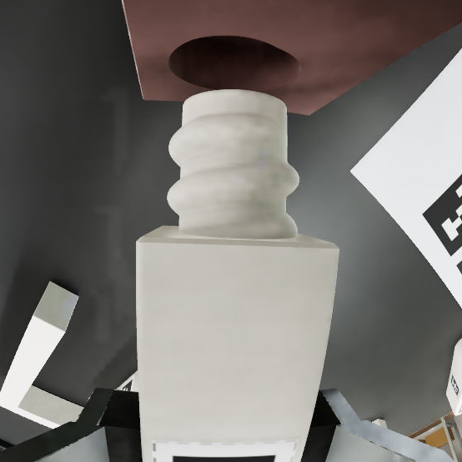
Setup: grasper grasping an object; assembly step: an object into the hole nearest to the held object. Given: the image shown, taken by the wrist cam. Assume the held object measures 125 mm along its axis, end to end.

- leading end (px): [234, 106]
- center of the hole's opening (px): [236, 67]
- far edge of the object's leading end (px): [234, 119]
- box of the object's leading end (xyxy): [182, 87, 286, 119]
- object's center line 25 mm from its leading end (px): [231, 232]
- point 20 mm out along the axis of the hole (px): [234, 166]
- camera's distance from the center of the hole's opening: 6.6 cm
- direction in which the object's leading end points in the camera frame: [0.03, -0.99, -0.13]
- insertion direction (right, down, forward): [0.04, -0.99, -0.11]
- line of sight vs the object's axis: 71.9°
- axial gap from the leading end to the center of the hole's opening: 7.4 mm
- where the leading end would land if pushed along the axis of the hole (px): [235, 73]
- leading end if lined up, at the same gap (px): [235, 101]
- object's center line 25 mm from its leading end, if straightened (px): [230, 232]
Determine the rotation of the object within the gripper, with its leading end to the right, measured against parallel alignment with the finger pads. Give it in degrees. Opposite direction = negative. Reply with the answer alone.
0.6
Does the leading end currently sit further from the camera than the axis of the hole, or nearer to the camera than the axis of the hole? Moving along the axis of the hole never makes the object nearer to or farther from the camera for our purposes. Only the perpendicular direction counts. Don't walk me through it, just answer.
further
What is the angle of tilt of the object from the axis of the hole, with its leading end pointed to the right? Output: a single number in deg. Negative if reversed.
-0.6
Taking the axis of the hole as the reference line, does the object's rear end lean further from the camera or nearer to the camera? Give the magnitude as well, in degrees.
further, 1.1°
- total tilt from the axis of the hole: 1.2°
